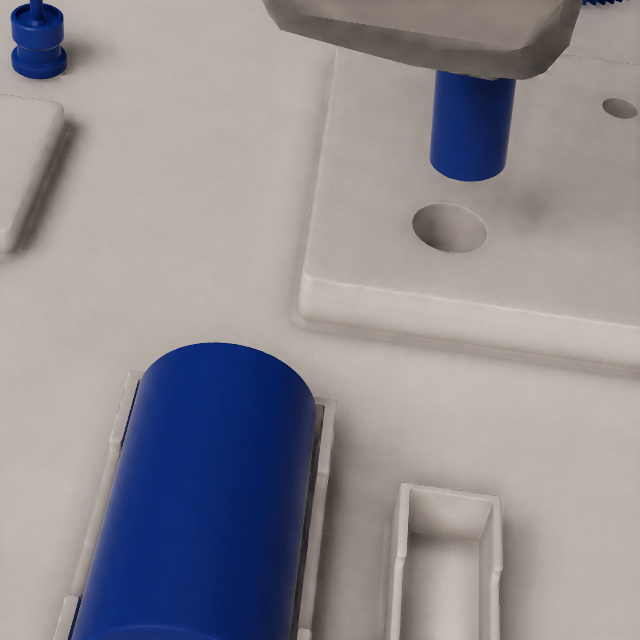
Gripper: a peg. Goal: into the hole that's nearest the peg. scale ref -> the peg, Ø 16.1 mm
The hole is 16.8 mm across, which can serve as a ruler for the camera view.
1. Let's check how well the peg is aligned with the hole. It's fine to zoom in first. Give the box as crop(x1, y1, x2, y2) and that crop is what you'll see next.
crop(310, 30, 630, 350)
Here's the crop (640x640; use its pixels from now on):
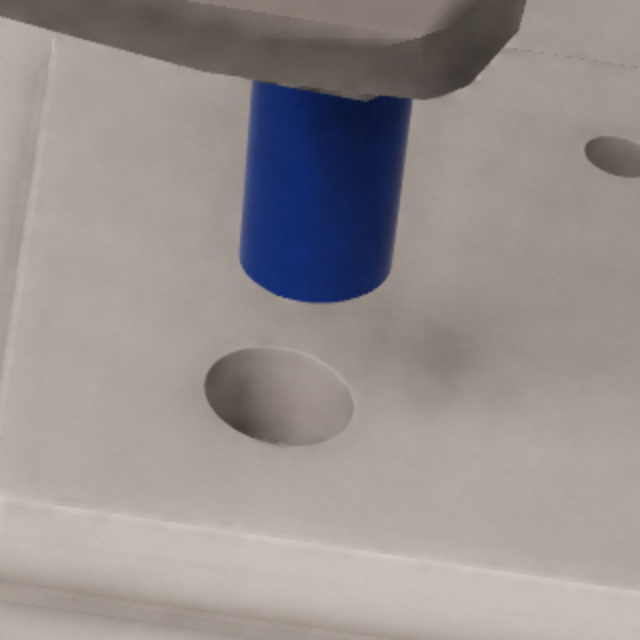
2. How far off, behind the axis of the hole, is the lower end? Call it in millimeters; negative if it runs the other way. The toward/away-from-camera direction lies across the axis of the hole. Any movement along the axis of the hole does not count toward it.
-2.9
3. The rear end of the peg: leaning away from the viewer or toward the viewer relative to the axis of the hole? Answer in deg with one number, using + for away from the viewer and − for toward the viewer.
0
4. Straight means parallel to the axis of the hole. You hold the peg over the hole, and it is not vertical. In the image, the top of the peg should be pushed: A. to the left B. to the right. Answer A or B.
B
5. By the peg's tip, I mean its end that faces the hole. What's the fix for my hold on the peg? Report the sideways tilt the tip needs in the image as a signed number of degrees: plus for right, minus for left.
-7°
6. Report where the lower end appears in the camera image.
(315, 260)
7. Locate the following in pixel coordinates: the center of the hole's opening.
(279, 394)
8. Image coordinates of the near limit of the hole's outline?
(268, 441)
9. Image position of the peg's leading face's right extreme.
(391, 271)
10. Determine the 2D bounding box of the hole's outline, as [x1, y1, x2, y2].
[205, 346, 353, 444]
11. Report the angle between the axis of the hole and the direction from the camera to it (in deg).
51
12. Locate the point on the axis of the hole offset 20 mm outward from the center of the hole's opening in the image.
(314, 251)
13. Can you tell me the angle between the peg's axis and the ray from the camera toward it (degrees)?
55
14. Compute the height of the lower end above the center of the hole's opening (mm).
21.0
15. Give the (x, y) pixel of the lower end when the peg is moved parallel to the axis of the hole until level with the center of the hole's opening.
(277, 410)
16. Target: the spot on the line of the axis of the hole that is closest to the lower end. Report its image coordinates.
(316, 244)
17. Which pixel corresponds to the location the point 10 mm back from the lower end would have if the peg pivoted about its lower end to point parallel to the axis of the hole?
(334, 183)
